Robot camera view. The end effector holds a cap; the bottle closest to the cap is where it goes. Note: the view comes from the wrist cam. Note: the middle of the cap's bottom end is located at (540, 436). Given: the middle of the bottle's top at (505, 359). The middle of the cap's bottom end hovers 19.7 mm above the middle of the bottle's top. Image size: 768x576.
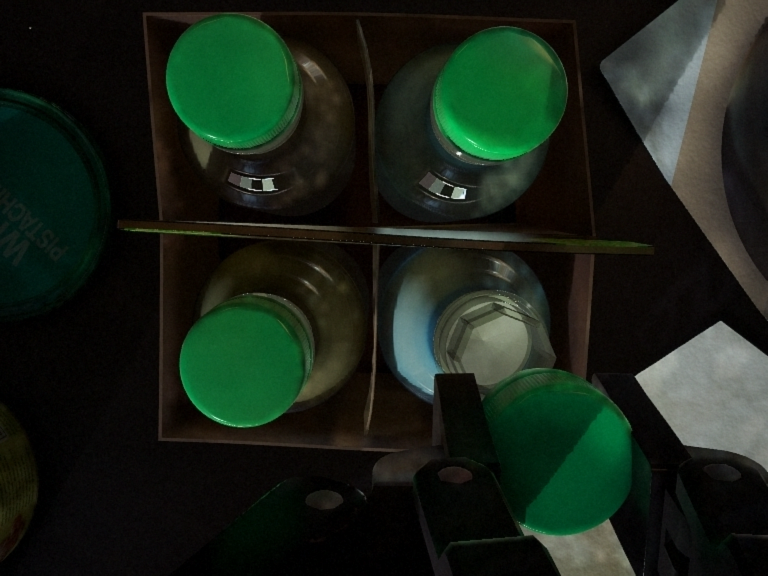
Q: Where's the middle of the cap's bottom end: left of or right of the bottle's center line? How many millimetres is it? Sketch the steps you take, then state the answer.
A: Leading end at (540, 436), bottle at (505, 359)
Gap along the axis ≈ 19.7 mm
Pushed straight on, it lands at (520, 414)
Its miss has a component of 15.7 px right
Scale that way ≈ 4.91 px/mm
Offset = 15.7 / 4.91 = 3.2 mm
Answer: Right, 3.2 mm
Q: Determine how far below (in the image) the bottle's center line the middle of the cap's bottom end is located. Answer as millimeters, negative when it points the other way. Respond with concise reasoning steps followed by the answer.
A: Leading end at (540, 436), bottle at (505, 359)
Gap along the axis ≈ 19.7 mm
Pushed straight on, it lands at (520, 414)
Its miss has a component of 54.9 px down in the image
Scale that way ≈ 4.89 px/mm
Offset = 54.9 / 4.89 = 11.2 mm
Answer: 11.2
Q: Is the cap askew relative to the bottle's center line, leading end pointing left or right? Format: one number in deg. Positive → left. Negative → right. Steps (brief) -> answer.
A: Leading end at (540, 436)
10 mm back along its center line: (551, 449)
If it were straight, that would be at (552, 449)
The difference has a component of 0.7 px left
At about 5.85 px/mm, that's 0.7 / 5.85 = 0.1 mm
Its back end leans asin(0.1 / 10) = 1° that way, so its leading end points right
Answer: -1
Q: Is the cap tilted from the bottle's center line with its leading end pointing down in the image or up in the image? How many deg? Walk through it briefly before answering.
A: Leading end at (540, 436)
10 mm back along its center line: (551, 449)
If it were straight, that would be at (552, 449)
The difference has a component of 0.7 px up in the image
At about 5.81 px/mm, that's 0.7 / 5.81 = 0.1 mm
Its back end leans asin(0.1 / 10) = 1° that way, so its leading end points down in the image
Answer: Down, 1 degree
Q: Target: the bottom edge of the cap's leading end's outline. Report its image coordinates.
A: (539, 504)
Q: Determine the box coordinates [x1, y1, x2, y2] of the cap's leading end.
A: [471, 367, 608, 504]
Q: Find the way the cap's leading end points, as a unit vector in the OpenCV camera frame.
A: [-0.02, -0.05, 1.00]
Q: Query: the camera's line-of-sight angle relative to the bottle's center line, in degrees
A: 12 degrees
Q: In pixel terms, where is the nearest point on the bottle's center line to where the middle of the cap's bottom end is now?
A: (523, 374)
